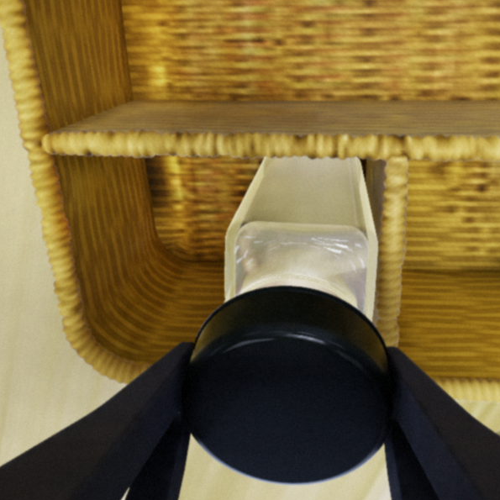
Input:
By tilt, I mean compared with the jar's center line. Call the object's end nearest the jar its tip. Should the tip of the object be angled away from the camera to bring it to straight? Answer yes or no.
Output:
yes

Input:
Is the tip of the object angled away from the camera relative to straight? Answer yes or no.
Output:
no

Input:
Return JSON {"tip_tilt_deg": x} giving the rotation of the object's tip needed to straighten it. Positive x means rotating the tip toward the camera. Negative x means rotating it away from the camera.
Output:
{"tip_tilt_deg": -4}
